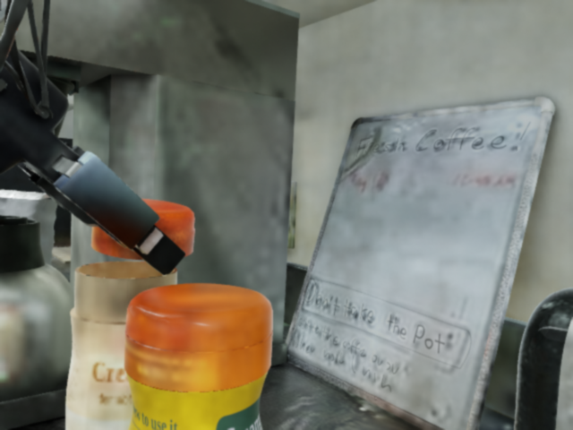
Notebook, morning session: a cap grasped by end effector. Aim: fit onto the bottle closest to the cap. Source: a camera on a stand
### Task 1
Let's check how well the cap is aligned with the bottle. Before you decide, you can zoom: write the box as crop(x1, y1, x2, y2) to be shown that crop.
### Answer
crop(60, 140, 270, 350)
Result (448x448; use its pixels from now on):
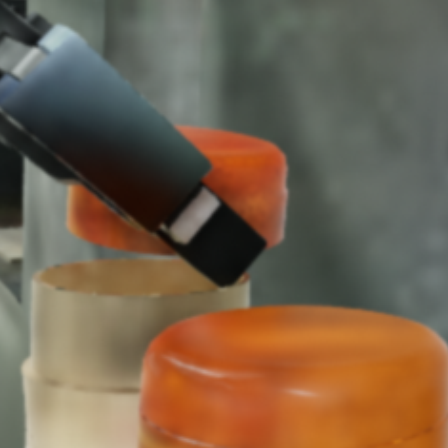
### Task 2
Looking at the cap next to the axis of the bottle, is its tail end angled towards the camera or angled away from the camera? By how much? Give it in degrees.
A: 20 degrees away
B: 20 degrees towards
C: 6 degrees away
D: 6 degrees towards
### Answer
D
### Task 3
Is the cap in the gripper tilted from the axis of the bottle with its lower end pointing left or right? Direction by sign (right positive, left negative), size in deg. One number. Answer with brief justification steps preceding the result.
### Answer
Lower end at [178, 228]
10 mm back along its center line: [180, 202]
If it were straight, that would be at [178, 201]
The difference has a component of 1.2 px right
At about 2.89 px/mm, that's 1.2 / 2.89 = 0.4 mm
Its tail end leans asin(0.4 / 10) = 2° that way, so its lower end points left
Final answer: -2
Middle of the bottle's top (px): [144, 275]
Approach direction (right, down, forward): [-0.05, 1.00, 0.06]
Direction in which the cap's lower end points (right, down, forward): [-0.12, 0.98, 0.15]
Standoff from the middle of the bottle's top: 12.4 mm
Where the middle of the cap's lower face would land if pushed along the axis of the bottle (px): [176, 262]
